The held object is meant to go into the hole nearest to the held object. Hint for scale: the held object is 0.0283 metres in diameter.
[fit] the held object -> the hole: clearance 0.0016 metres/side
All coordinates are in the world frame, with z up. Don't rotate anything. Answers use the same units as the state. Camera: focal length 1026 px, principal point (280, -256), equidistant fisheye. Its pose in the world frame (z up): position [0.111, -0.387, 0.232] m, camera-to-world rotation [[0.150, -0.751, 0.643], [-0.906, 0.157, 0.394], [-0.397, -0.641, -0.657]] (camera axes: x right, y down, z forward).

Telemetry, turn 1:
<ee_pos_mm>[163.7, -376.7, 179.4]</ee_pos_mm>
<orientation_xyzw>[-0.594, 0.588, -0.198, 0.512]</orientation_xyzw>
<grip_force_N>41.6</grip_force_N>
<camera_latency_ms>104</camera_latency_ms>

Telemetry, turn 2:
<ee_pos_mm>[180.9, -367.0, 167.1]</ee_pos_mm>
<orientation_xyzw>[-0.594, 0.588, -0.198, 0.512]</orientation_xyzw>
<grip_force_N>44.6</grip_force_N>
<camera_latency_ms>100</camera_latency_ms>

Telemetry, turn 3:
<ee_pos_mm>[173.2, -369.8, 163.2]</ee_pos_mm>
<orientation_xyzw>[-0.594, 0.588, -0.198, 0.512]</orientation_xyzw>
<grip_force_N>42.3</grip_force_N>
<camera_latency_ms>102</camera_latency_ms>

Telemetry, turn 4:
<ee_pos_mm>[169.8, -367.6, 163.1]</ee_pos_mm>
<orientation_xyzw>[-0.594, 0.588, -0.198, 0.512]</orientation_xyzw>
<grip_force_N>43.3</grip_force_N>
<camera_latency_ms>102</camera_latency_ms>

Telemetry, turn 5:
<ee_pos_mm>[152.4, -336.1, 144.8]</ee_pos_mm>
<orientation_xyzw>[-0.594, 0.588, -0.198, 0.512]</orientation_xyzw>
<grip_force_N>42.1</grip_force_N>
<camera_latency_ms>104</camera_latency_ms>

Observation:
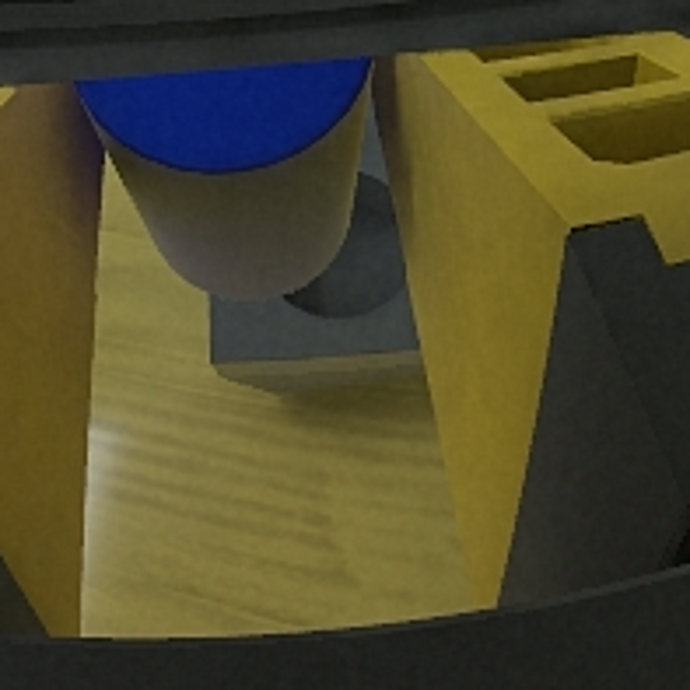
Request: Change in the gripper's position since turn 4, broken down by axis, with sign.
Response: [-17.4, 31.5, -18.3]
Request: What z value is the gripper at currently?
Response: 144.8 mm
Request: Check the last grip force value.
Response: 42.1 N
